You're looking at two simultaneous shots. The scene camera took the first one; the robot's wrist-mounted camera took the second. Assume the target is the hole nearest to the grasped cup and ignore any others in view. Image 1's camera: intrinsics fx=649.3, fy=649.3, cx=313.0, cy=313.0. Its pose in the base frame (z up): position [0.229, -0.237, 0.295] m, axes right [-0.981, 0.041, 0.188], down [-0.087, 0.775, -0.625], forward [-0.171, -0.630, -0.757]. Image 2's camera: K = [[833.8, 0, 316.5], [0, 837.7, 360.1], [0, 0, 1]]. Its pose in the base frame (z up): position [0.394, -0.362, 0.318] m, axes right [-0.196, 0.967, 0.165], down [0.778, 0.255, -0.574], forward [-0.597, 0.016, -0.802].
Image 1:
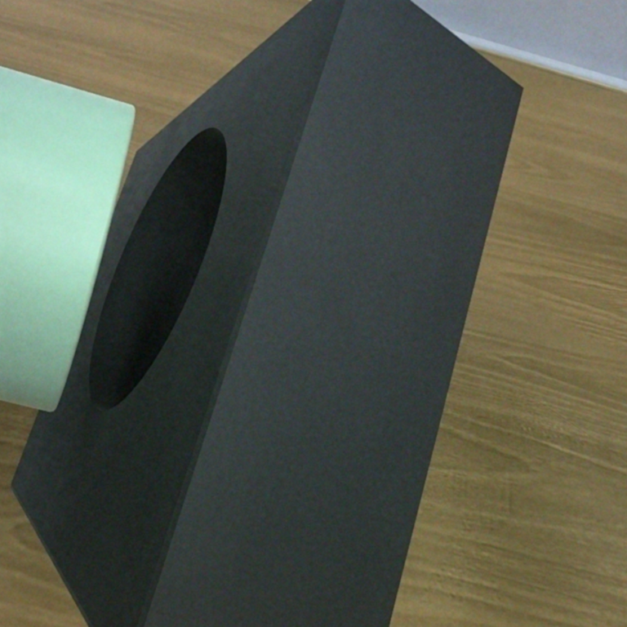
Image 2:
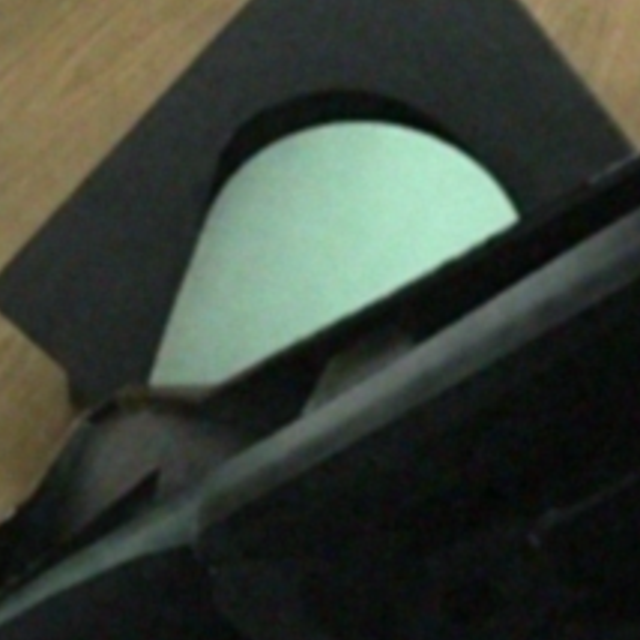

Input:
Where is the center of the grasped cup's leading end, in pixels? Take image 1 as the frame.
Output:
(93, 258)

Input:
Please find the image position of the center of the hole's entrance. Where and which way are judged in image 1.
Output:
(150, 264)

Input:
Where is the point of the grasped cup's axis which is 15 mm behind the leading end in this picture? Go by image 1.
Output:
(31, 241)

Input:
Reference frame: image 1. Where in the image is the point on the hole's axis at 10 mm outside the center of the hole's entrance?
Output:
(115, 250)

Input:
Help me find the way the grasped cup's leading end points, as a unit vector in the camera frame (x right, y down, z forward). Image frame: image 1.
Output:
[0.90, 0.24, 0.36]

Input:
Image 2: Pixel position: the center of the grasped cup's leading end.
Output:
(360, 279)

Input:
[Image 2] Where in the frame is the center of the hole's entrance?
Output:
(339, 254)

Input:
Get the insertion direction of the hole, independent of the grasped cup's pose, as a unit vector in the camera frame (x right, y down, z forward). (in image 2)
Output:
[0.11, -0.46, 0.88]

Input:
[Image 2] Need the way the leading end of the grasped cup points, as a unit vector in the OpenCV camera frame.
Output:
[0.14, -0.61, 0.78]

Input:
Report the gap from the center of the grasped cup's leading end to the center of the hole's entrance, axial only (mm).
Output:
15.2

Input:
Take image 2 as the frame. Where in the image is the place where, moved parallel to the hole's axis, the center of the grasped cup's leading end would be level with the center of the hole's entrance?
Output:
(364, 257)

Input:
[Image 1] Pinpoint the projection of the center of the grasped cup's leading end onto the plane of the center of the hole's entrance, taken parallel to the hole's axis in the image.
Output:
(149, 280)

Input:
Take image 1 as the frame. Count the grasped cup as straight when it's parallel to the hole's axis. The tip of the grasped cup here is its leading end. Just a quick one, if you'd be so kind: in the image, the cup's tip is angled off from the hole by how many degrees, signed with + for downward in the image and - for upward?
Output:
-7°

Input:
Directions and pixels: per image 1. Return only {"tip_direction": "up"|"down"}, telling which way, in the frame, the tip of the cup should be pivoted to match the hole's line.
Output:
{"tip_direction": "down"}

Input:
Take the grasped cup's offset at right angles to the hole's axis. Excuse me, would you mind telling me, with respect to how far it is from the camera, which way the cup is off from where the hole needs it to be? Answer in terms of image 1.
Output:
Too near the camera

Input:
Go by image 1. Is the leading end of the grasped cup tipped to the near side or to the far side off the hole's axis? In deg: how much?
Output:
7 degrees to the near side

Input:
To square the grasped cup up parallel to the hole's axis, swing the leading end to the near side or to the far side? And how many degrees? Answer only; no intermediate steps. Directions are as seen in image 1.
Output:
7 degrees to the far side

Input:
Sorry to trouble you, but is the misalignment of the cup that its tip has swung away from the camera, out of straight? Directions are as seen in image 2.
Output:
No
